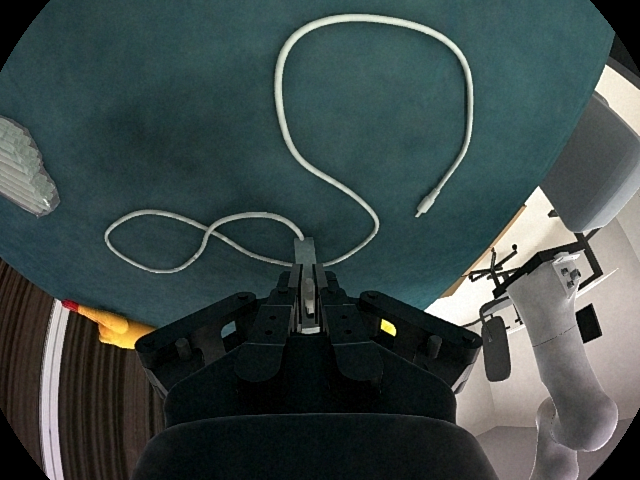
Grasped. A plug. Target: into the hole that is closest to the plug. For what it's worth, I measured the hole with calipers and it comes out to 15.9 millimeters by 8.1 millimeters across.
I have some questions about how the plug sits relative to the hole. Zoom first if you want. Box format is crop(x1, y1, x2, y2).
crop(250, 250, 350, 350)
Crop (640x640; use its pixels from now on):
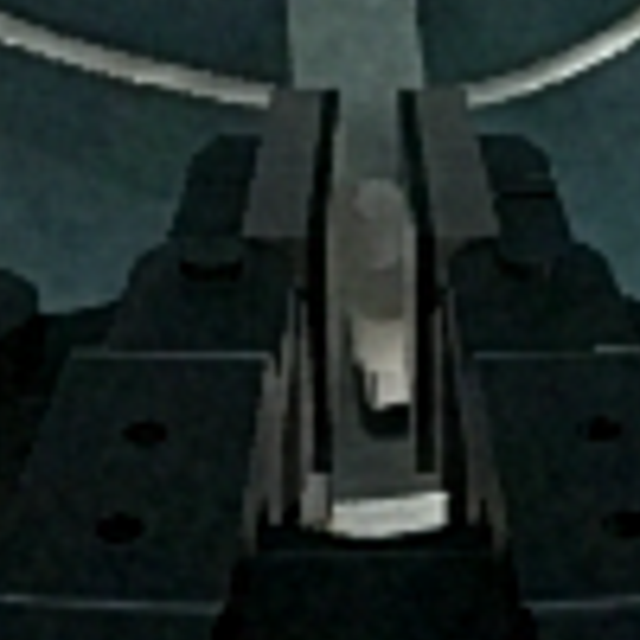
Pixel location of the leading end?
[378, 352]
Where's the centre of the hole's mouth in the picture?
[393, 364]
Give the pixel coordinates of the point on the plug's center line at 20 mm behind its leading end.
[378, 278]
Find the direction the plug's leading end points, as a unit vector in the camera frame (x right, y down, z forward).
[-0.04, 0.59, 0.81]
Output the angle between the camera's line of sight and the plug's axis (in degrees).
21.1 degrees
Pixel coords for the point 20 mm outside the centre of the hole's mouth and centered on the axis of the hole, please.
[390, 298]
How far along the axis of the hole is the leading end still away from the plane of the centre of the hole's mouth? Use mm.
4 mm
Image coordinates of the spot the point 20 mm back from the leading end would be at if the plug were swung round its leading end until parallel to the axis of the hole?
[373, 284]
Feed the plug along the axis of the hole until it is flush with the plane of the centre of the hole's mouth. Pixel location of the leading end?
[379, 363]
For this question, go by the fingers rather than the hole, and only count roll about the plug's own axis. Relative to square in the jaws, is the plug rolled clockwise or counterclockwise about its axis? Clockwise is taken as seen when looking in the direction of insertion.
Counterclockwise
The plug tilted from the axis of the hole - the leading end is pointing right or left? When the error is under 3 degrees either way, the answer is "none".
none
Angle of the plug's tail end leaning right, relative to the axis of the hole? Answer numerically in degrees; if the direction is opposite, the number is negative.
1.2
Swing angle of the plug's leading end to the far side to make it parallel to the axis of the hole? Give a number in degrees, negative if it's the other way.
1.7
